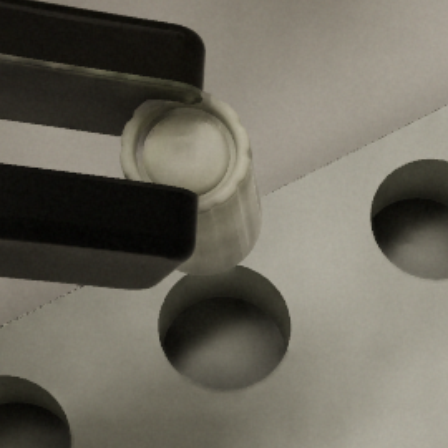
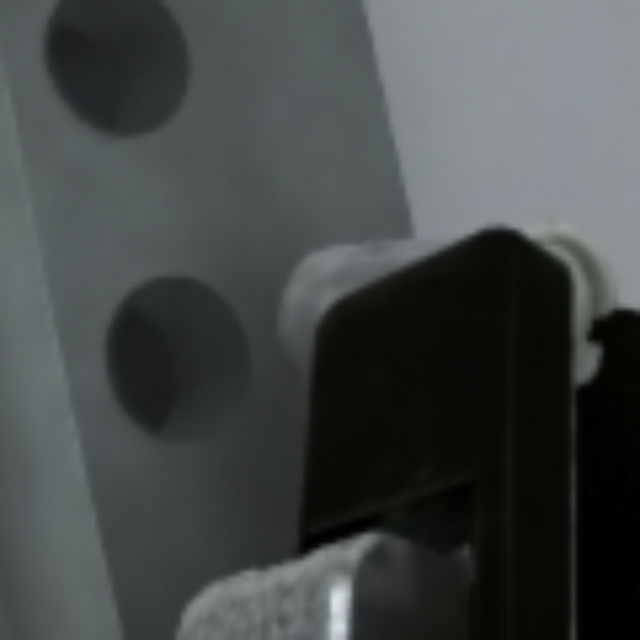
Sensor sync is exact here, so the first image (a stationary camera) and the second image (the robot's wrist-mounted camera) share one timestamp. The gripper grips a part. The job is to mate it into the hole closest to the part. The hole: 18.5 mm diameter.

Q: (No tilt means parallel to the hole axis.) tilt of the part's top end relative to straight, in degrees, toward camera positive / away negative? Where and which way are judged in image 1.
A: +5.1°

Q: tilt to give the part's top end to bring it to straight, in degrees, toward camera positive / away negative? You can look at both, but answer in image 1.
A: -5.1°

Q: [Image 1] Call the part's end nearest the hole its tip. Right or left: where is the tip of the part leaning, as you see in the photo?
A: right

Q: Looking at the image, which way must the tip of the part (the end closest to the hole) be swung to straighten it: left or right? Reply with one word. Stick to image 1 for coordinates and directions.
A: left

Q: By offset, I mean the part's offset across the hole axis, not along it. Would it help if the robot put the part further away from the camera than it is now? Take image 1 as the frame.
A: No

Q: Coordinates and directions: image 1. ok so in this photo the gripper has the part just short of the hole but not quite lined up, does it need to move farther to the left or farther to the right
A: farther to the right
